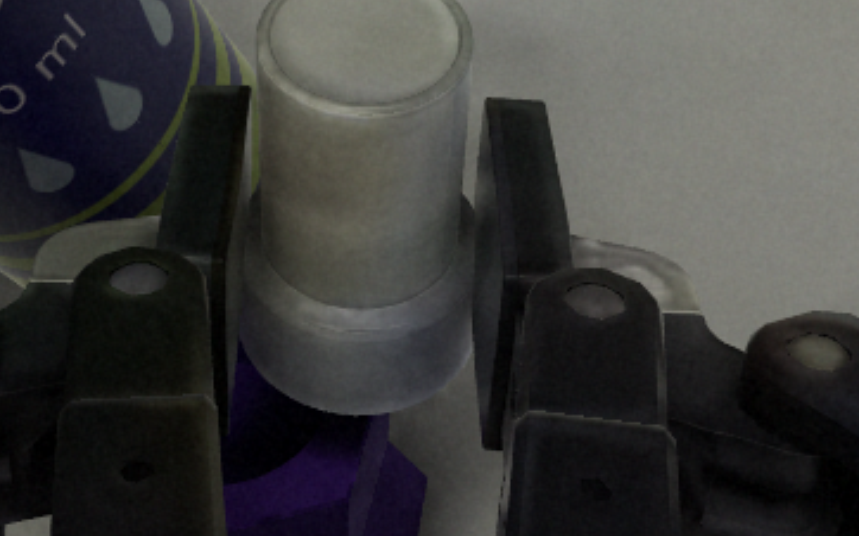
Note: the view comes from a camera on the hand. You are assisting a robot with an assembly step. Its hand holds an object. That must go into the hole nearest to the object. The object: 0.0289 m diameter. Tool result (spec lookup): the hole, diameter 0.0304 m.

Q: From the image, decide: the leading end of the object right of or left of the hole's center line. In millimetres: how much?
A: Right, 18.0 mm
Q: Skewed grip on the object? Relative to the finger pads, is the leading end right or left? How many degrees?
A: Right, 1°
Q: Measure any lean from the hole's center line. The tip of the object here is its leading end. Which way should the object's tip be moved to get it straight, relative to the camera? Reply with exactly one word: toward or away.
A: away
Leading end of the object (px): [357, 315]
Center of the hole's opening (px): [213, 376]
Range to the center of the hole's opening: 20.5 cm
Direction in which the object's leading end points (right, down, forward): [0.01, 0.63, 0.77]
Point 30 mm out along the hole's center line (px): [197, 244]
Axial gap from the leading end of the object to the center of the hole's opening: 12.9 mm
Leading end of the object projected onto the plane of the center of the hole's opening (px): [355, 368]
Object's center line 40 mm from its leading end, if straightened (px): [363, 105]
